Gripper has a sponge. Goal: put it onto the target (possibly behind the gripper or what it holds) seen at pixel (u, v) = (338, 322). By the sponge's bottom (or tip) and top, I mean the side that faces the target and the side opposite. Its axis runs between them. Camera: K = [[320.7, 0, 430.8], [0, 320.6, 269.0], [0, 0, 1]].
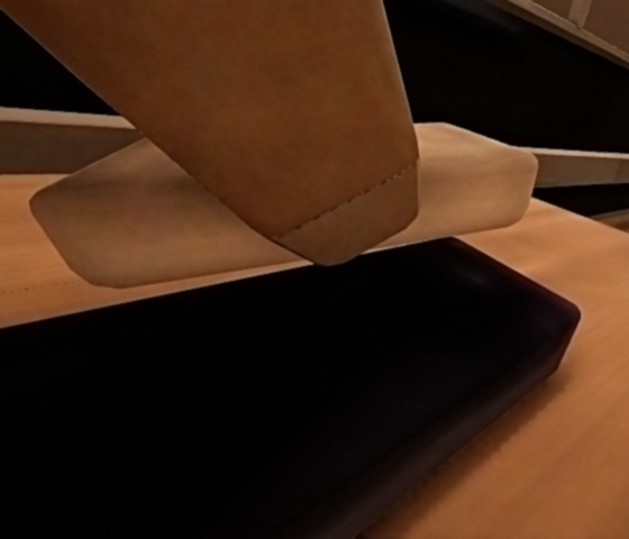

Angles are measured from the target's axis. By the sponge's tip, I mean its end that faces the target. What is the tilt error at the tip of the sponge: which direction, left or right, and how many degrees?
Right, 8°
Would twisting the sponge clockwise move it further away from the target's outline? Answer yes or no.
Yes
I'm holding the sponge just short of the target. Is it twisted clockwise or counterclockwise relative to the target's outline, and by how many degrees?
Clockwise, 20 degrees.
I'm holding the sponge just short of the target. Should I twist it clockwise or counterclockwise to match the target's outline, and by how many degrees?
Counterclockwise, 20 degrees.
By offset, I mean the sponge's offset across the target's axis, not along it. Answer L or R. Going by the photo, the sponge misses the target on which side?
L
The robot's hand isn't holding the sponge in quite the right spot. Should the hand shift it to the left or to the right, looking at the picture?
It should shift it to the right.
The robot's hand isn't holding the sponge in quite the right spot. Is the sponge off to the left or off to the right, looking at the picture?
It's off to the left.
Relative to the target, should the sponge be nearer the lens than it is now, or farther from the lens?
Nearer
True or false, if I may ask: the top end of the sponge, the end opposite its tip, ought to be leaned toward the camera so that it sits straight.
False
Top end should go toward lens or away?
away
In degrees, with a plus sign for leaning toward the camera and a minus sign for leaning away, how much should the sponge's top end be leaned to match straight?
-2°
